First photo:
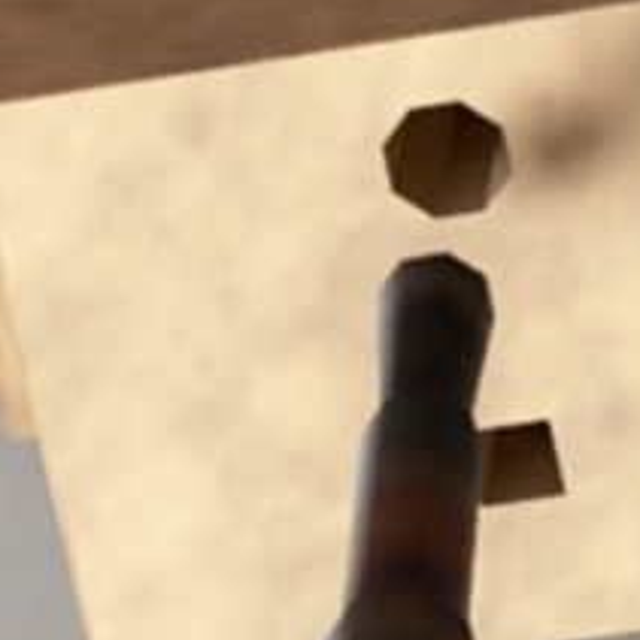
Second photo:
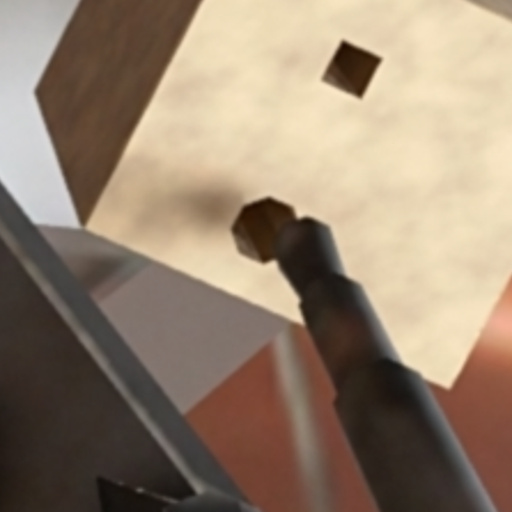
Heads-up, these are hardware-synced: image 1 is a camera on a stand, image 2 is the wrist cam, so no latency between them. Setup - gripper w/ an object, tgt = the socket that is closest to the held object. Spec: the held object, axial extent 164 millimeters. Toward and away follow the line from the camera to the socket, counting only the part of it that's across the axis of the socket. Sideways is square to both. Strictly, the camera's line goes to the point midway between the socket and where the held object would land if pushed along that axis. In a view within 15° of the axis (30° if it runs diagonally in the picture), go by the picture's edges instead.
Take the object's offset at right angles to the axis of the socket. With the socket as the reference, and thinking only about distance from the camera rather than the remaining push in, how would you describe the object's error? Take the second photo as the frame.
Closer to the camera than the target
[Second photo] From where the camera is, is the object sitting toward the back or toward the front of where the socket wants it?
front
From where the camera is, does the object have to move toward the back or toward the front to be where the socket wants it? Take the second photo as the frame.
back
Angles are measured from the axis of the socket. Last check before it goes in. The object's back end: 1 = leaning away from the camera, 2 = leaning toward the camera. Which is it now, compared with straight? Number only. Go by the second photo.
2
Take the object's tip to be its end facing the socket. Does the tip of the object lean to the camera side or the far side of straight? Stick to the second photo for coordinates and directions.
It leans to the far side, by 2°.
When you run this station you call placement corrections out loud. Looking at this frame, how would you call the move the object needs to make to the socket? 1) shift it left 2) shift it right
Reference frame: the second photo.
1
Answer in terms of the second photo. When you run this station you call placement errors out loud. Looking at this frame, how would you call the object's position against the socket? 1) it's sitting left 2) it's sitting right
2
